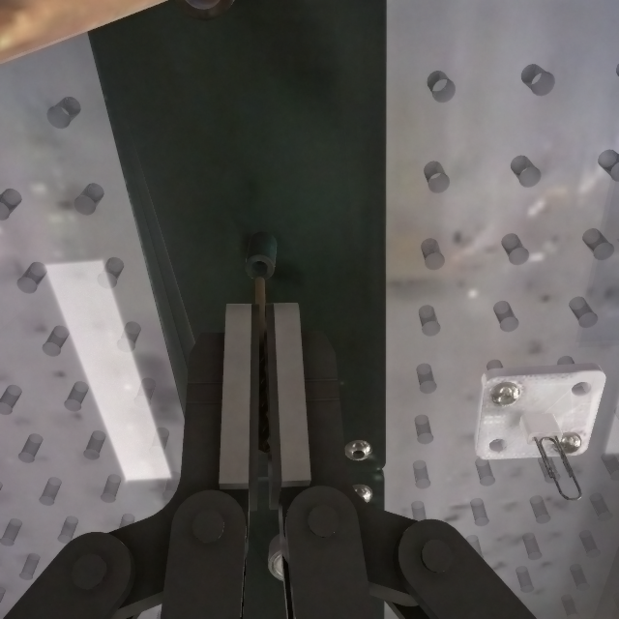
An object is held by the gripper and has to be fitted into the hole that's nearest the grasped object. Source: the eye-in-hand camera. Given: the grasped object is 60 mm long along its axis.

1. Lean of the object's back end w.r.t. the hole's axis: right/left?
right

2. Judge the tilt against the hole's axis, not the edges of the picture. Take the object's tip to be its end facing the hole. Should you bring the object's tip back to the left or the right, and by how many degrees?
The right, 5°

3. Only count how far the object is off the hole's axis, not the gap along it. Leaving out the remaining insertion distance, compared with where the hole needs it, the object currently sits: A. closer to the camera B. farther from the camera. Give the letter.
B

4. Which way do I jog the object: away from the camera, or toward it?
toward
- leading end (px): [259, 280]
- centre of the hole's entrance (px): [259, 268]
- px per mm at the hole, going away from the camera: 3.2
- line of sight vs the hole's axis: 31°
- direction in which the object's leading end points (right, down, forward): [-0.08, -0.57, 0.82]
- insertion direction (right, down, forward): [0.00, -0.56, 0.83]
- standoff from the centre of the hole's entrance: 3.5 mm
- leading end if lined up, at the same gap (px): [258, 275]
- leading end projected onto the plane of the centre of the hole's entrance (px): [260, 273]
